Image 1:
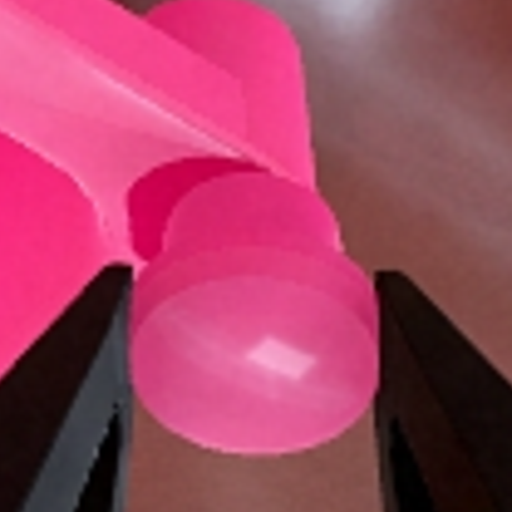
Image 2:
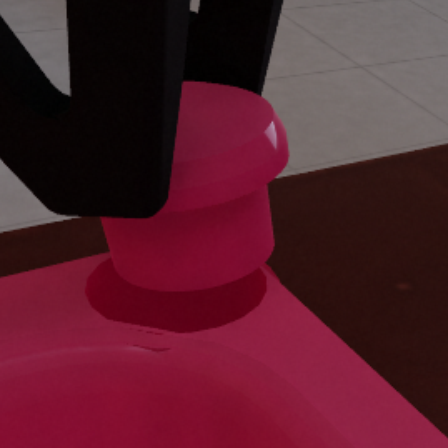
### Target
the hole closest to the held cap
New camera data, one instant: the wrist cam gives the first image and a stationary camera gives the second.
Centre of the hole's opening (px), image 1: (211, 222)
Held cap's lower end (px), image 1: (251, 241)
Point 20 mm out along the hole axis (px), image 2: (171, 156)
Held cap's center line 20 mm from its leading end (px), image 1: (253, 370)
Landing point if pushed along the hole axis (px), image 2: (196, 267)
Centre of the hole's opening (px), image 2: (178, 284)
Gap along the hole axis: 2.9 mm
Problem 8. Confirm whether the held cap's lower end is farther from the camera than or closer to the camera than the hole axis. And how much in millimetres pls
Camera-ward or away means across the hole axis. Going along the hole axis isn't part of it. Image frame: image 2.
Farther, 4.4 mm
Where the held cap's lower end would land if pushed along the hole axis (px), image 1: (250, 223)
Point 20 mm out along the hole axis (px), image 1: (211, 360)
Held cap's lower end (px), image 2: (195, 250)
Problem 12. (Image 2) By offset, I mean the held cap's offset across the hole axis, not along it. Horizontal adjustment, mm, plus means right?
-2.5 mm
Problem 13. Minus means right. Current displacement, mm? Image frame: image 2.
-2.5 mm
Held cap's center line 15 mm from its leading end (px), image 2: (176, 154)
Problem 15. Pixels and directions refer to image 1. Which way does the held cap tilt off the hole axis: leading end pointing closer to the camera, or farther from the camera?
Farther
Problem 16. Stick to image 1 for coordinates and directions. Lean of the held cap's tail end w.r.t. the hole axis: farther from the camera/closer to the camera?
Closer
